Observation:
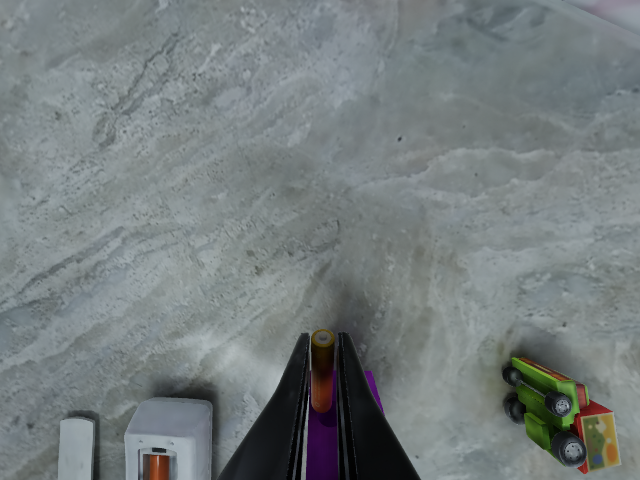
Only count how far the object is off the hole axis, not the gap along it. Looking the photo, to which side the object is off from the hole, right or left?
Left

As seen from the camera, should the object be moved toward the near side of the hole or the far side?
near

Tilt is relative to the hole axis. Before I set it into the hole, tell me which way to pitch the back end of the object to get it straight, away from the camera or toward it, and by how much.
Away from the camera by 7°

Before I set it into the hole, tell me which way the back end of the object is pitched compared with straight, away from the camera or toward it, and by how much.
Toward the camera by 7°
